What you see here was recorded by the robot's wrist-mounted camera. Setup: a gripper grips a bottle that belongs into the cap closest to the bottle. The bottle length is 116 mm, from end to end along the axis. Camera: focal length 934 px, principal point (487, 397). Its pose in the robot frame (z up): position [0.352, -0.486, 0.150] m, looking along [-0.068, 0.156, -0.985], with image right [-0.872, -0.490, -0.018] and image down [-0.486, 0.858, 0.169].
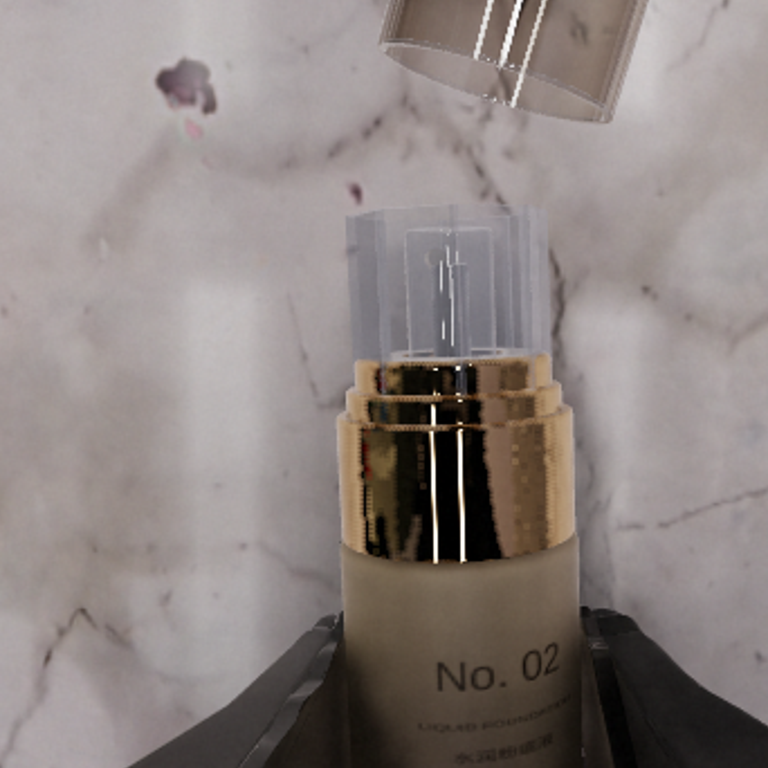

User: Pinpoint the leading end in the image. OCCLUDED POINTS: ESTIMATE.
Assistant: (447, 212)
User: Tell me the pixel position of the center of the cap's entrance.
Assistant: (494, 86)
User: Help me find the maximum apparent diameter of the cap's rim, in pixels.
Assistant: 231 px
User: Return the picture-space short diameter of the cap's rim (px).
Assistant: 34 px
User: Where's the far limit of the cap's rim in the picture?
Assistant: (490, 100)
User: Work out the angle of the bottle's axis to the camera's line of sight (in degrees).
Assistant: 85°
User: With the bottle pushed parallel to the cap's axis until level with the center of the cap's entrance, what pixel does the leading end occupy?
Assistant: (483, 82)
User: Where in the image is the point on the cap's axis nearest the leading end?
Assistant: (458, 215)
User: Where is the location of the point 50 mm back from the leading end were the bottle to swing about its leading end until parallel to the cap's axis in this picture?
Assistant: (354, 543)
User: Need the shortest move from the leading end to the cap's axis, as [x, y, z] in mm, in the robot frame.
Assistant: [-1.6, -0.4, -0.1]
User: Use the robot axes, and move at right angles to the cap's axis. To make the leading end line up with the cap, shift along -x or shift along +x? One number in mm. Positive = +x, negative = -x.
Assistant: -2
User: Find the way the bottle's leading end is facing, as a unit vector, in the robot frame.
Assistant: [0.52, -0.85, -0.06]
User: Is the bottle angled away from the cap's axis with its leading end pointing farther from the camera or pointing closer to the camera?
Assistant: farther
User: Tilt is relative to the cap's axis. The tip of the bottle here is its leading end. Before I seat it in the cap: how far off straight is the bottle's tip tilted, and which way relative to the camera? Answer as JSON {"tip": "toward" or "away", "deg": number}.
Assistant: {"tip": "away", "deg": 4}
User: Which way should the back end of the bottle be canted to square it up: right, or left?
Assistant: It should be canted left.
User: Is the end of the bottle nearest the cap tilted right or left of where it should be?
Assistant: left
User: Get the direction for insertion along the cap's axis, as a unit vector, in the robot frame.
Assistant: [0.23, -0.97, 0.00]
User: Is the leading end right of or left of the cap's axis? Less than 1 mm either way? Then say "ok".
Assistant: left
